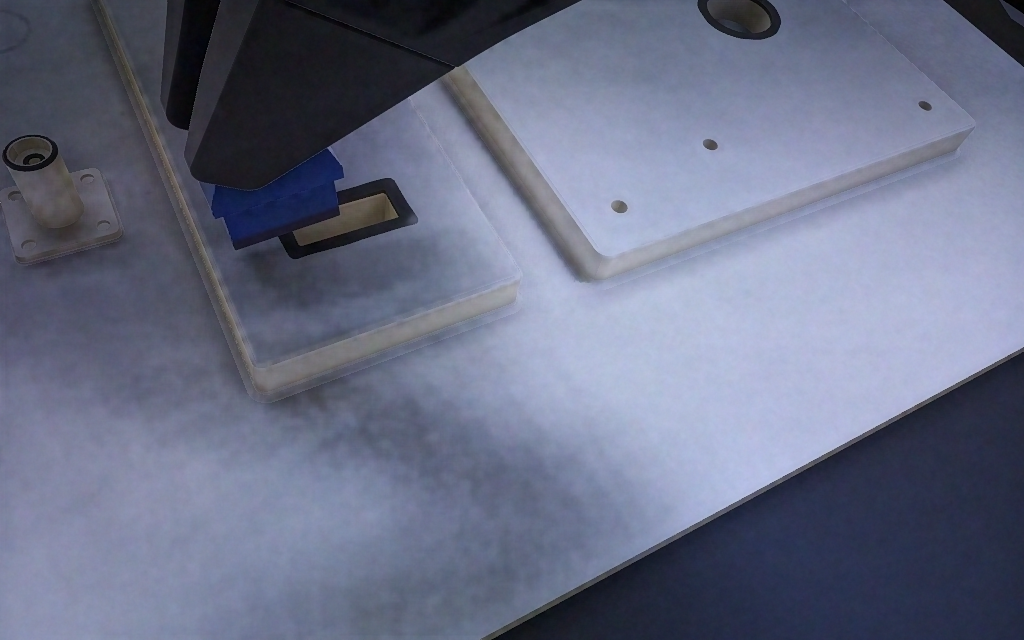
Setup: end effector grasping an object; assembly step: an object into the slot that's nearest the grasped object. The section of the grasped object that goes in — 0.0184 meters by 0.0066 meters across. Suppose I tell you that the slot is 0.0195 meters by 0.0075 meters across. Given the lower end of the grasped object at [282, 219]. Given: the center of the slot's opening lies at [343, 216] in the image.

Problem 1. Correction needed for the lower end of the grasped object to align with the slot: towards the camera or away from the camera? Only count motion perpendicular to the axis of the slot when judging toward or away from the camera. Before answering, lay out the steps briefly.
Leading end at [282, 219], slot at [343, 216]
Gap along the axis ≈ 5.7 mm
Pushed straight in, it lands at [285, 240]
Its miss has a component of 20.3 px towards the camera
Scale that way ≈ 4.28 px/mm
Offset = 20.3 / 4.28 = 4.7 mm
=> Away

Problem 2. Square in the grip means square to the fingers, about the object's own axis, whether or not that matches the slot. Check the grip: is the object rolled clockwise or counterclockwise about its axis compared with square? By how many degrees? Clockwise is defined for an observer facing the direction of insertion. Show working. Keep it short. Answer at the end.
Across its leading end, its midline runs from [229, 237] to [333, 202]
Square in the fingers, that would run from [229, 237] to [333, 202]
So it's rolled about 0°
=> 0°

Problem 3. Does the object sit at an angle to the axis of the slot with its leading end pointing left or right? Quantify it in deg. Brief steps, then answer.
Leading end at [282, 219]
10 mm back along its center line: [271, 176]
If it were straight, that would be at [276, 178]
The difference has a component of 5.3 px left
At about 6.47 px/mm, that's 5.3 / 6.47 = 0.8 mm
Its upper end leans asin(0.8 / 10) = 5° that way, so its leading end points right
=> Right, 5°

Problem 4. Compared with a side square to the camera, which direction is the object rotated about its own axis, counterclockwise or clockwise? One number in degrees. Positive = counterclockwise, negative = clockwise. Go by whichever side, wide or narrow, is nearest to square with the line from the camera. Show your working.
Across its leading end, its midline runs from [229, 237] to [333, 202]
Square to the camera, that would run from [227, 231] to [335, 208]
So it's rolled about 9° counterclockwise
=> 9

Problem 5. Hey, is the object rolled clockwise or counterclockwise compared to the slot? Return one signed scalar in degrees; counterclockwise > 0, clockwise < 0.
0

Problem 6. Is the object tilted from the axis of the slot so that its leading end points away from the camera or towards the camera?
Towards

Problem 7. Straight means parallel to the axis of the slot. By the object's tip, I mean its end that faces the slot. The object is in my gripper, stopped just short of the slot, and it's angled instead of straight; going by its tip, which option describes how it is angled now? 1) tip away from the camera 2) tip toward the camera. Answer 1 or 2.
2

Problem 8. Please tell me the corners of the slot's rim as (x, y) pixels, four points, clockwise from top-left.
[284, 216], [384, 188], [400, 216], [299, 247]

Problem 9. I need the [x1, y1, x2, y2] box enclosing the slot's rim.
[284, 188, 400, 247]

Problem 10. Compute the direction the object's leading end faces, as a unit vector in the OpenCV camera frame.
[-0.05, 0.59, 0.80]

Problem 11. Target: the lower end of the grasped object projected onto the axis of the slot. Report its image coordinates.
[342, 195]
